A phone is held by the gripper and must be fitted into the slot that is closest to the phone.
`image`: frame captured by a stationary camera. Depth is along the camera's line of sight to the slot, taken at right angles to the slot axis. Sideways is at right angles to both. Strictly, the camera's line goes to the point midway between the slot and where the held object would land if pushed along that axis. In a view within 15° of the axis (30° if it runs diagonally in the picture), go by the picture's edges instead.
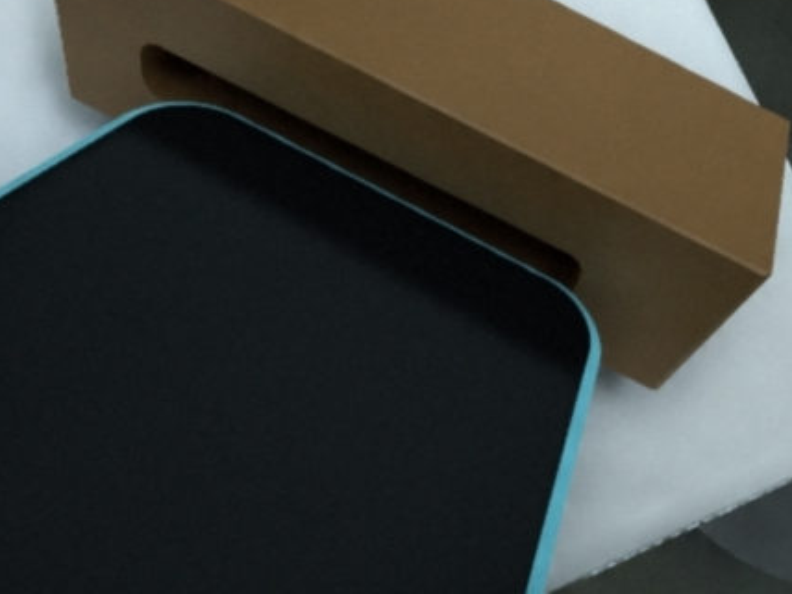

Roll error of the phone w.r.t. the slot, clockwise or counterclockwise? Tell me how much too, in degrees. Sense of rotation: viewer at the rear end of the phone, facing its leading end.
Clockwise, 2°
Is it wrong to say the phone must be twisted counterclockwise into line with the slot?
No
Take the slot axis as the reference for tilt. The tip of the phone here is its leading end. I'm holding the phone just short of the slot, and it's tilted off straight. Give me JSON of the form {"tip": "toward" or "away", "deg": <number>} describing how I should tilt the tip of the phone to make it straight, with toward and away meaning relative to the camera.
{"tip": "toward", "deg": 12}
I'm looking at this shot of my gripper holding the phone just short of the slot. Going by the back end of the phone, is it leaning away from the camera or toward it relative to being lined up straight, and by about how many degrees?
Toward the camera, 12°
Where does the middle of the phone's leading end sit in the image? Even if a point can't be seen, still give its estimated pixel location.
(391, 212)
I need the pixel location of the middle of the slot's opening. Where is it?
(360, 175)
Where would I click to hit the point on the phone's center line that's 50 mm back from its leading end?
(162, 517)
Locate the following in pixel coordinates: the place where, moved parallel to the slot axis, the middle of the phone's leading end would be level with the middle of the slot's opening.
(400, 198)
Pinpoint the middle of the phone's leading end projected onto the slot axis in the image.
(350, 188)
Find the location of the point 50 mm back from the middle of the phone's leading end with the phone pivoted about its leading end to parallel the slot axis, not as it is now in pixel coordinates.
(148, 556)
